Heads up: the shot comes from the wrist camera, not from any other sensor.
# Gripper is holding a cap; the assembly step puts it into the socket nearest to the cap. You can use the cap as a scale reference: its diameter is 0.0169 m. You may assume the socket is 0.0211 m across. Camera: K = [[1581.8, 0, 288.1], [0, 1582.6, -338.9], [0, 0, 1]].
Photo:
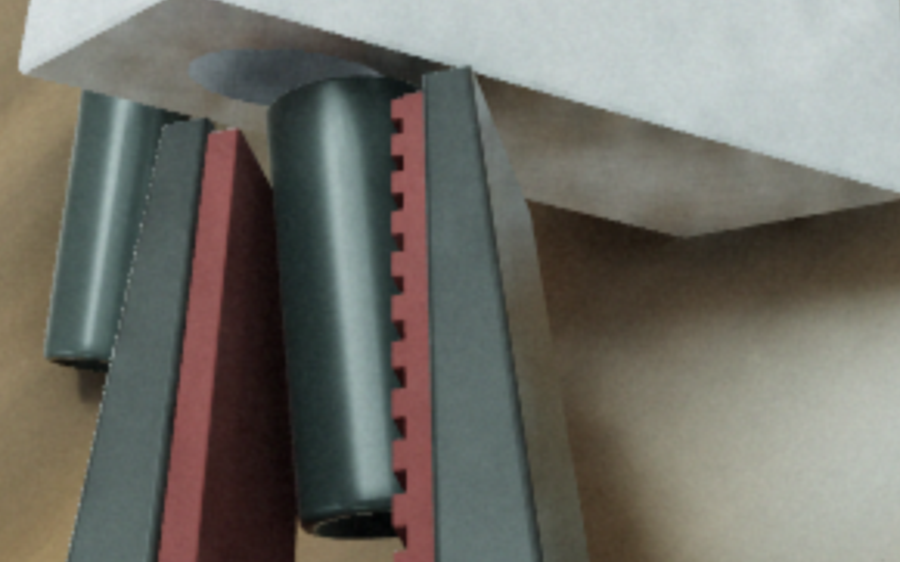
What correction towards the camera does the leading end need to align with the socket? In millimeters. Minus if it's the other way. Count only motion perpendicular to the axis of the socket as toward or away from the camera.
-1

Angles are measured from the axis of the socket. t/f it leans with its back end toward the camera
true

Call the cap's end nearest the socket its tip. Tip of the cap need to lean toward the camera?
Yes
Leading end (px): (348, 108)
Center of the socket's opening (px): (289, 80)
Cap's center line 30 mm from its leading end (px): (376, 428)
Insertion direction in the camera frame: [0.09, -0.85, 0.51]
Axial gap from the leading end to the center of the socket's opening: 2 mm
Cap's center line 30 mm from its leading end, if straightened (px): (324, 434)
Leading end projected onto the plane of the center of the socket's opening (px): (349, 84)
